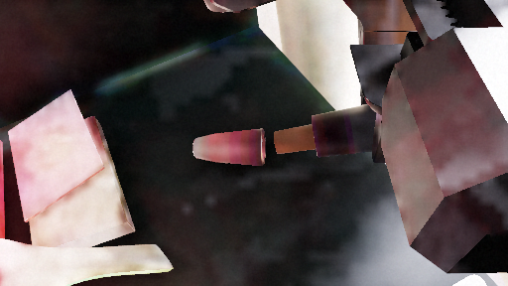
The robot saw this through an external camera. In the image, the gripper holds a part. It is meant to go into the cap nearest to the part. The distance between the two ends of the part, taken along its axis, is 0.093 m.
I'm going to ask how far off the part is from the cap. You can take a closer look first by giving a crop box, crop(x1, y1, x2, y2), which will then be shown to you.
crop(210, 60, 350, 200)
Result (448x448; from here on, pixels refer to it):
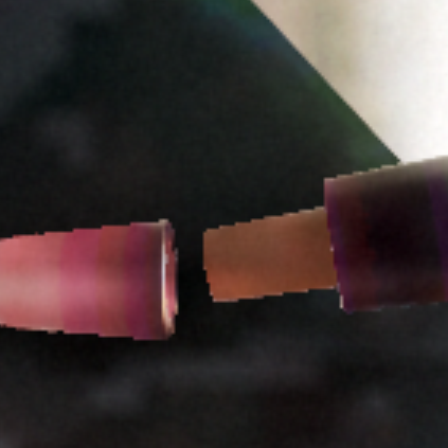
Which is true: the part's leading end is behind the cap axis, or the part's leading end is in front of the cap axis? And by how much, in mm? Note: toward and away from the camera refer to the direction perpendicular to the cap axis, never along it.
Hard to tell from this view: somewhere between 7 mm in front and 9 mm behind. I'd look again from closer, or from another side.
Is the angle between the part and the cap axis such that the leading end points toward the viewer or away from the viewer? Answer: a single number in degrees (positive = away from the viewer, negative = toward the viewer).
1
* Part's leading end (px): (208, 266)
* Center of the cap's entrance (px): (170, 280)
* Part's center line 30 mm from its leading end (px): (404, 234)
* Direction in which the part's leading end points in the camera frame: [-0.97, 0.16, 0.17]
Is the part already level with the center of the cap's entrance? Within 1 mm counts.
No
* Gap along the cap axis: 6 mm
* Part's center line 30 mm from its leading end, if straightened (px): (407, 264)
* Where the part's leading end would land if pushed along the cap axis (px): (168, 266)
